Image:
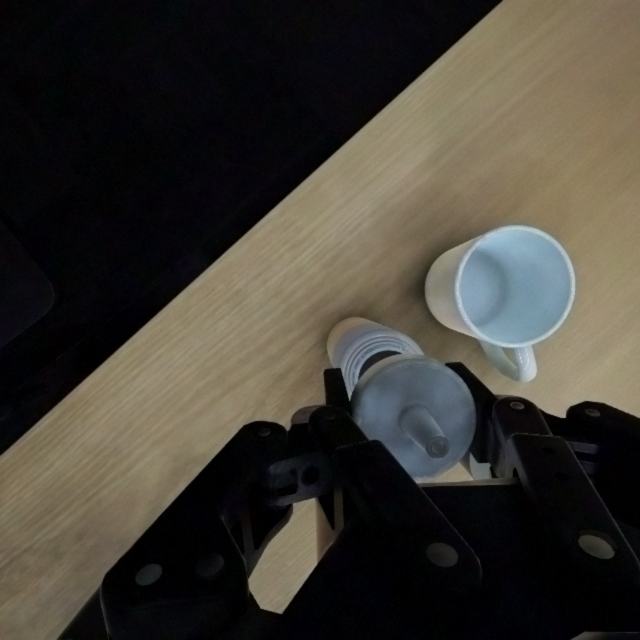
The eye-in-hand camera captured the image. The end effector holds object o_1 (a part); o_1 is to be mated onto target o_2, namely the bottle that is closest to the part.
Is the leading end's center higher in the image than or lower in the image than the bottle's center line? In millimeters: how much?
2.7 mm higher

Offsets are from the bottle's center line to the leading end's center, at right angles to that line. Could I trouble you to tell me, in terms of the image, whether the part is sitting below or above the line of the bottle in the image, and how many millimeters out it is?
Above, 2.7 mm

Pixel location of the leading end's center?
(407, 411)

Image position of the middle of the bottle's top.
(388, 380)

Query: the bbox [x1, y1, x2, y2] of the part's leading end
[348, 353, 465, 469]

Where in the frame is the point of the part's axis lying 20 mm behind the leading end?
(423, 430)

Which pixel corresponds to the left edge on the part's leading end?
(348, 412)

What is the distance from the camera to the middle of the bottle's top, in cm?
21.5 cm

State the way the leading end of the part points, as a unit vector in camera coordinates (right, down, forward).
[-0.03, -0.06, 1.00]

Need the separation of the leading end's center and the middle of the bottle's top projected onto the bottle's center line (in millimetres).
65.7

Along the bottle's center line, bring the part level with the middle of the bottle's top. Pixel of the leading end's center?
(376, 375)
